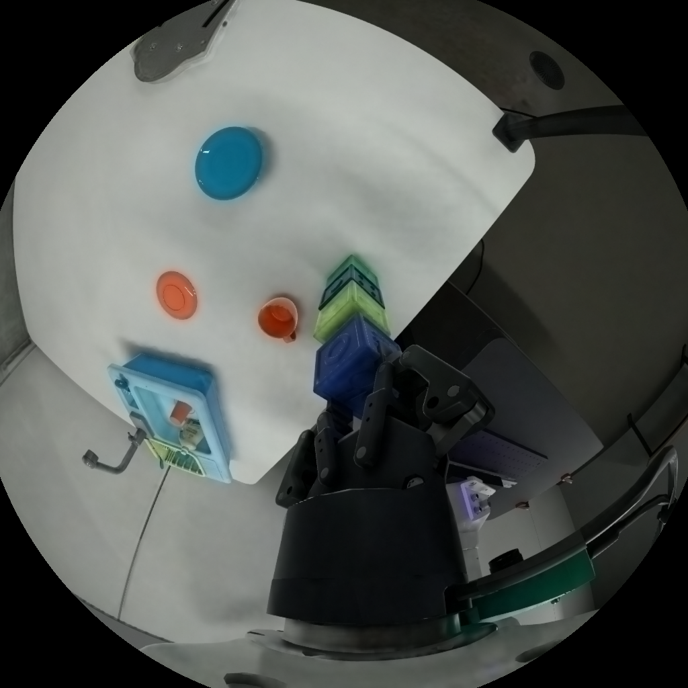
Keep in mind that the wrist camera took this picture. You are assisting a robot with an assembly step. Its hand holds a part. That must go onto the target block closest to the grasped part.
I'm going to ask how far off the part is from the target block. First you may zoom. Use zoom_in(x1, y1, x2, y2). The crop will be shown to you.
zoom_in(250, 260, 440, 450)
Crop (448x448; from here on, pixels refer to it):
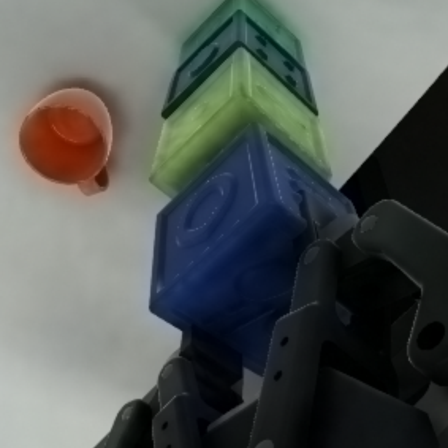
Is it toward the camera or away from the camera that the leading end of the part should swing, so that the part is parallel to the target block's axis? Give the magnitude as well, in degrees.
2 deg toward
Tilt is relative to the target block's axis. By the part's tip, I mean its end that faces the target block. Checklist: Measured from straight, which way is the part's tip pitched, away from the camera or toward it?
The tip is pitched 2° away from the camera.
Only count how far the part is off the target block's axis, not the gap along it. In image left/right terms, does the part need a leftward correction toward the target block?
Yes
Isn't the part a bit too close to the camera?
No
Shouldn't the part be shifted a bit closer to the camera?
Yes
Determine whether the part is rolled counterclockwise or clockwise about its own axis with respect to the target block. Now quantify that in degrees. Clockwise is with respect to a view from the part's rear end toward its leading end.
0 deg
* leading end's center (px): (255, 208)
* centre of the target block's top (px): (240, 180)
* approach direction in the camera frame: [0.04, -0.56, 0.83]
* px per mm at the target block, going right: 2.5
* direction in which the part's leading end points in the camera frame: [-0.04, -0.53, 0.84]
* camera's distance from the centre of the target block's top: 24.0 cm
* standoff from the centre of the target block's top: 17 mm
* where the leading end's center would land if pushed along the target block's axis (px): (254, 184)
